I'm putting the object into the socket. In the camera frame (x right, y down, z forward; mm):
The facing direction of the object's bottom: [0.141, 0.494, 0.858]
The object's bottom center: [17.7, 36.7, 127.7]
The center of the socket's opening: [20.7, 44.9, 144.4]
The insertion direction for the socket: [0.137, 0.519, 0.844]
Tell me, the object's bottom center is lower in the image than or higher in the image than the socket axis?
Lower

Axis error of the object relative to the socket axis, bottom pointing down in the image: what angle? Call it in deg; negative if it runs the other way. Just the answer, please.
-2

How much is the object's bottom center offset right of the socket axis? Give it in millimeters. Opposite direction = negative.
0
